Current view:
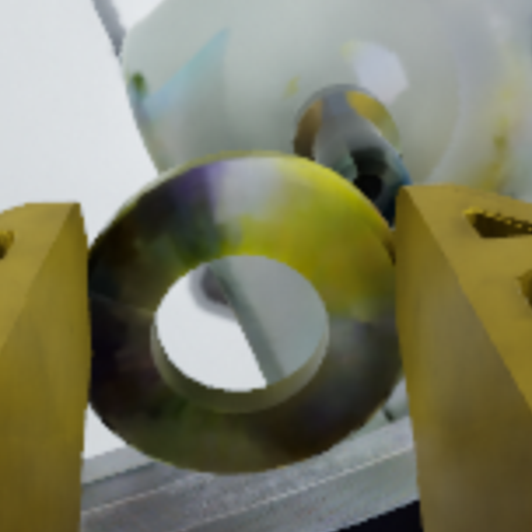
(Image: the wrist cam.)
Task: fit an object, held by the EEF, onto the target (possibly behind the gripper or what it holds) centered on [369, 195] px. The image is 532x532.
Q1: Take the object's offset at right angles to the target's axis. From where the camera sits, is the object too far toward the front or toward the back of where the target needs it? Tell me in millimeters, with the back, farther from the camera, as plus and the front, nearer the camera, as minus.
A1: +5.4 mm
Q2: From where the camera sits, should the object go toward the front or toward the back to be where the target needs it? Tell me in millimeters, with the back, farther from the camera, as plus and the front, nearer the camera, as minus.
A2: -5.4 mm
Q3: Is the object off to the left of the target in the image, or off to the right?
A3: It's off to the left.
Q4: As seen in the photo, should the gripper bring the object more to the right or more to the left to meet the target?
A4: It should bring it more to the right.
